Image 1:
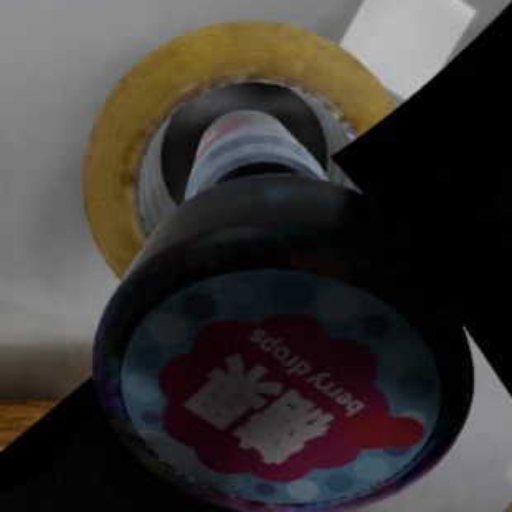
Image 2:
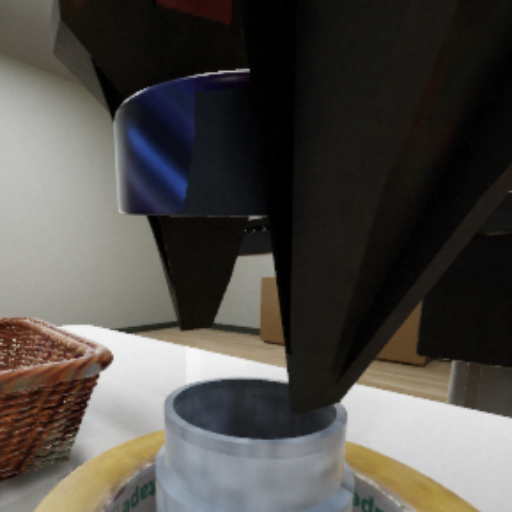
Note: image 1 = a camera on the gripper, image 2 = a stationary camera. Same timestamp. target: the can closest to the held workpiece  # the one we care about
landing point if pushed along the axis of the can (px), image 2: (238, 402)
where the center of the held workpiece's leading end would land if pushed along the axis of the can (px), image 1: (258, 217)
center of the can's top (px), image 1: (263, 227)

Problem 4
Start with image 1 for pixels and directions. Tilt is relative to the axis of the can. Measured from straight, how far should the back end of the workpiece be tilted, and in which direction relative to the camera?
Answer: 2°, toward the camera

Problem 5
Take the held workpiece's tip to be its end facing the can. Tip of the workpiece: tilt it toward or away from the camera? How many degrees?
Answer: Away, 2°
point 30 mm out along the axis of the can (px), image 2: (254, 268)

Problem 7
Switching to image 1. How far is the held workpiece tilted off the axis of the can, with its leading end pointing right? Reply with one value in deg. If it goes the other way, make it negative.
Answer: 10

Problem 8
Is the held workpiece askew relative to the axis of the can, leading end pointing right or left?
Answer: right
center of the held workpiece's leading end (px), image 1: (280, 311)
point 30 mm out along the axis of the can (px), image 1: (278, 289)
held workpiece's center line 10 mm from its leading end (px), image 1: (278, 358)
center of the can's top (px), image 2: (251, 402)
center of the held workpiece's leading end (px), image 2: (241, 214)
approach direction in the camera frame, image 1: [-0.10, -0.30, 0.95]

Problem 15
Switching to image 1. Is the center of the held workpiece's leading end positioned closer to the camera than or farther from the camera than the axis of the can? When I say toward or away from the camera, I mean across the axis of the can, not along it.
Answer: closer
